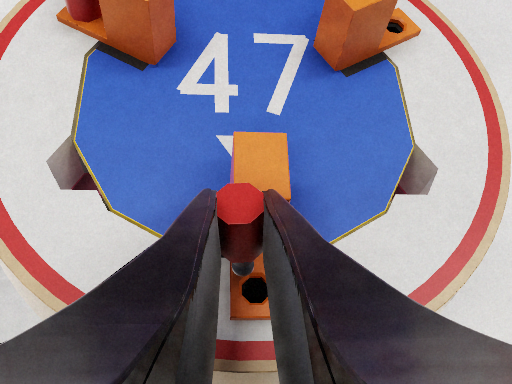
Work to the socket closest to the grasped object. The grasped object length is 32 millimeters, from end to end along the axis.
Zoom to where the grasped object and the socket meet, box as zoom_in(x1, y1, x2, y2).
zoom_in(170, 170, 320, 320)
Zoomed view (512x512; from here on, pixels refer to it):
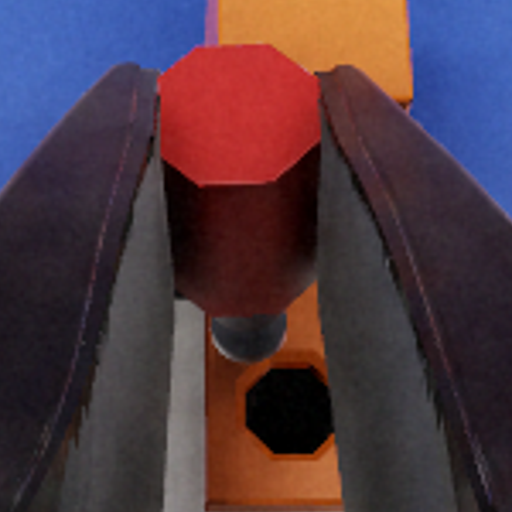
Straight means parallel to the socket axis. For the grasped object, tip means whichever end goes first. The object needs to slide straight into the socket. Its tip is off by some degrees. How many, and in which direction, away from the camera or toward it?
8 degrees, toward the camera.
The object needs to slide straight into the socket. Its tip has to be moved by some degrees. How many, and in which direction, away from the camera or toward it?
8 degrees, away from the camera.
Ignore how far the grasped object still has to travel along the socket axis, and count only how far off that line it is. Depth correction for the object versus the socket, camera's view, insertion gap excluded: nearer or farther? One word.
nearer
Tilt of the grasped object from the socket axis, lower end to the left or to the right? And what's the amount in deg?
Right, 8°
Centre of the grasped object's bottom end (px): (250, 352)
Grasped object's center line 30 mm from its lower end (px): (234, 124)
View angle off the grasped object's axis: 30°
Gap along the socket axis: 1.2 mm
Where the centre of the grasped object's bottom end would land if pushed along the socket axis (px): (249, 357)
